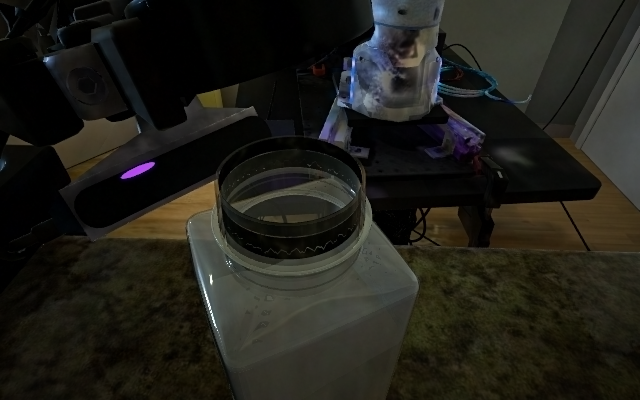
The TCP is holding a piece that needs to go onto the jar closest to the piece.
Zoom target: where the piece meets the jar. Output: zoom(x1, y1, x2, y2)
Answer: zoom(90, 0, 430, 340)
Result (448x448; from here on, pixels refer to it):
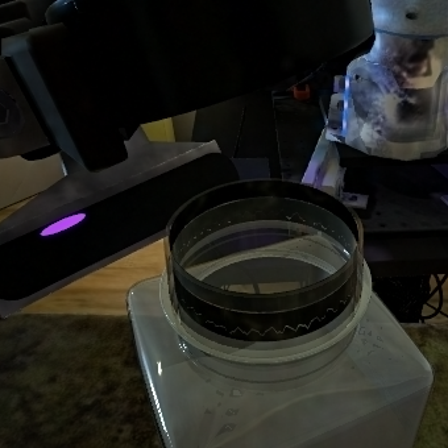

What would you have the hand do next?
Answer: Swing the piece's upper end 16° right and 12° closer to the camera, pivoting on its leading end. Move the piece 4.1 mm right. Then guide it straight on.

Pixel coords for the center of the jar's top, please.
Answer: (264, 228)

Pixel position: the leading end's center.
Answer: (236, 74)

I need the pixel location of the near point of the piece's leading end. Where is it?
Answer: (223, 102)

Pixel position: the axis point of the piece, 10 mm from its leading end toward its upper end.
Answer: (217, 19)

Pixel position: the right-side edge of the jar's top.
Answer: (363, 223)

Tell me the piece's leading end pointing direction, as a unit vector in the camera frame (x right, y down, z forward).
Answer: [0.29, 0.83, 0.48]

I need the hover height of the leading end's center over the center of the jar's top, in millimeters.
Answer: 37.2 mm

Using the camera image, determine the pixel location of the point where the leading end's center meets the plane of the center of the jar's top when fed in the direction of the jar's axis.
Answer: (247, 229)
